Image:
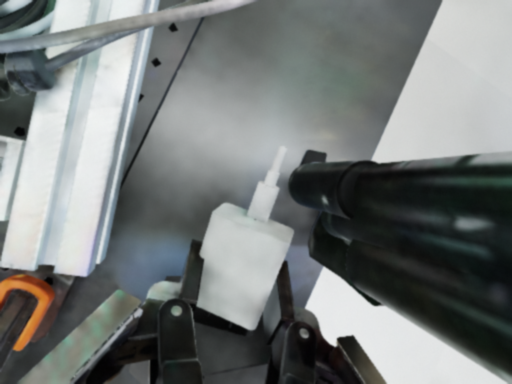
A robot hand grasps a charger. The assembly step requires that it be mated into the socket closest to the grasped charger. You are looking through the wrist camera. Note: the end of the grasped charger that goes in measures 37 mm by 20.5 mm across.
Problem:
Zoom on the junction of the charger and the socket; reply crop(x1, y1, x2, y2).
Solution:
crop(80, 84, 380, 384)
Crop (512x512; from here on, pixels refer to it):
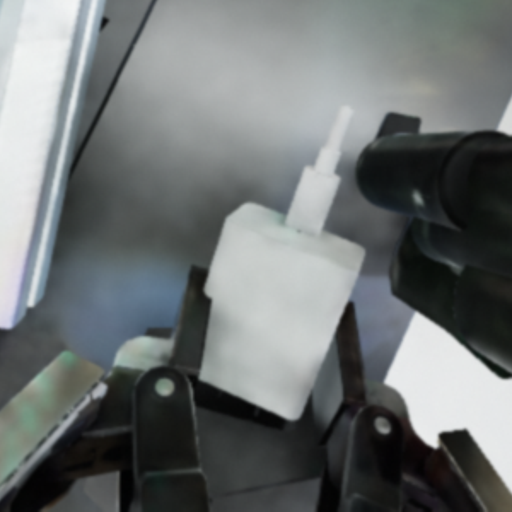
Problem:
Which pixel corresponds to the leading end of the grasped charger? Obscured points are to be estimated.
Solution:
(238, 401)
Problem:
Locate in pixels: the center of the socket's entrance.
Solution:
(236, 391)
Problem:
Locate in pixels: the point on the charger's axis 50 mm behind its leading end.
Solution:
(290, 253)
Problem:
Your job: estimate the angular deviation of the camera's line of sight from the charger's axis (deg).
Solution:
52°
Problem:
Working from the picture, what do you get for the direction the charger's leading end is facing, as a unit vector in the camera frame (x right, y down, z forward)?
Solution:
[-0.32, 0.91, 0.27]
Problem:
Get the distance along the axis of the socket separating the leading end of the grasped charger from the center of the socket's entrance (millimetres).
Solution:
0.2 mm
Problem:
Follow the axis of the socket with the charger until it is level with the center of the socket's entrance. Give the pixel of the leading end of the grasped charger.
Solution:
(238, 402)
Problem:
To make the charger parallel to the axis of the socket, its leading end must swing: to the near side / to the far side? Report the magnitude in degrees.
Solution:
Far side, 1°
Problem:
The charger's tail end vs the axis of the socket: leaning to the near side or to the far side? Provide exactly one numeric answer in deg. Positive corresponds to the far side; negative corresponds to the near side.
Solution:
1
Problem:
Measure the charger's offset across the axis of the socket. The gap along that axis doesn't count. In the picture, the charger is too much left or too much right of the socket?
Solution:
Too much right
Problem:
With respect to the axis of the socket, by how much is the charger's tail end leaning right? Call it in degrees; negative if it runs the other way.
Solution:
1
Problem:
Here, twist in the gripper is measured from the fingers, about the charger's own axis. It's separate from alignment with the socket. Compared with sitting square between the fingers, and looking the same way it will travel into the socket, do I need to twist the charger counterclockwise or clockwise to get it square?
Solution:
counterclockwise
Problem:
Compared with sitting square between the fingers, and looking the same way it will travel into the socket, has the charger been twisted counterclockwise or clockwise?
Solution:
clockwise
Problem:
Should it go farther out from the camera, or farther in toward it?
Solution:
Farther out from the camera, 4.1 mm.
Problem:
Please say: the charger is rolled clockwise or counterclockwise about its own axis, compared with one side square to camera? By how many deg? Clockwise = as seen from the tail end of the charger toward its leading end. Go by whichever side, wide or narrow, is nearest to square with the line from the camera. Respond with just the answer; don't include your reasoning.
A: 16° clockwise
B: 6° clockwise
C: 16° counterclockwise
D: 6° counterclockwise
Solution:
B
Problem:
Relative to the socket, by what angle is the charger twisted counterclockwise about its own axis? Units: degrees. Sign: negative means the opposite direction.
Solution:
-11
